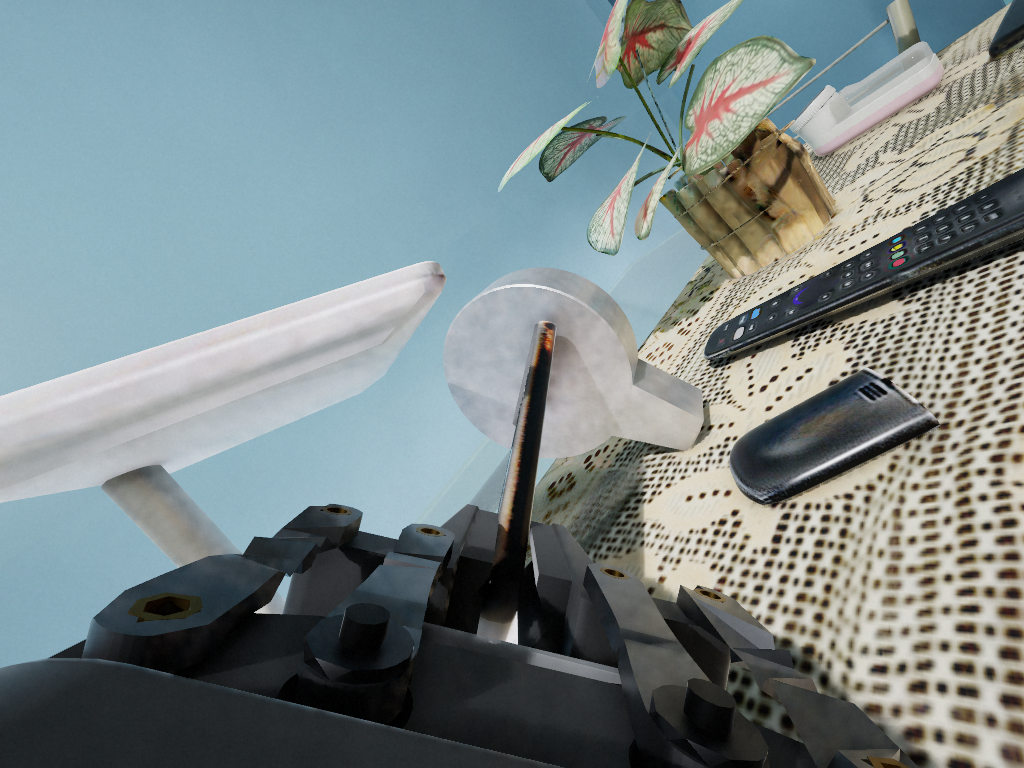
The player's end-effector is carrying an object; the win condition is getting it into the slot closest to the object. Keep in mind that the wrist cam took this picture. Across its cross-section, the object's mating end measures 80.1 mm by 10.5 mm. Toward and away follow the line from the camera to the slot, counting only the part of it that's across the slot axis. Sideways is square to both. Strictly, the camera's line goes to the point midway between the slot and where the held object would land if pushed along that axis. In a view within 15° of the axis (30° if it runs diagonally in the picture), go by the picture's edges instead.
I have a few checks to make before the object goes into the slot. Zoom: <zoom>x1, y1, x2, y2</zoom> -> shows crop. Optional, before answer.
<zoom>170, 130, 720, 680</zoom>
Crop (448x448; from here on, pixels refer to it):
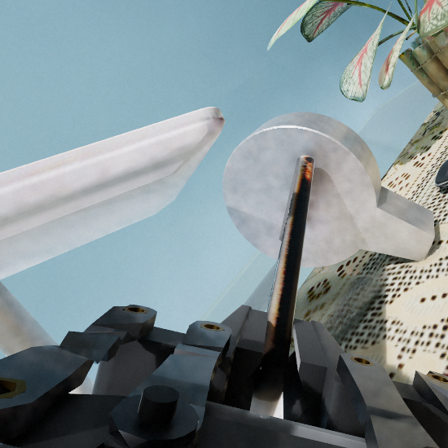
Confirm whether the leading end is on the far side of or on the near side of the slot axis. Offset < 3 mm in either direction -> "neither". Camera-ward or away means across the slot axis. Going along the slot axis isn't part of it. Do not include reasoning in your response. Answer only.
near side
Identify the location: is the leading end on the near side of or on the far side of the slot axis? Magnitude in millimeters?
near side, 10.7 mm
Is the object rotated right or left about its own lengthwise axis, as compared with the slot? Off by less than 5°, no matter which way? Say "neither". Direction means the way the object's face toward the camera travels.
neither
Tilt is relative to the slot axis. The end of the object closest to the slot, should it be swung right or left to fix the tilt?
It should be swung right.
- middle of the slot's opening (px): (294, 204)
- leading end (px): (298, 196)
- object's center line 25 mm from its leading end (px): (294, 215)
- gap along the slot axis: 3.6 mm
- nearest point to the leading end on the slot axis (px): (292, 206)
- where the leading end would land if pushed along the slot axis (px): (299, 194)
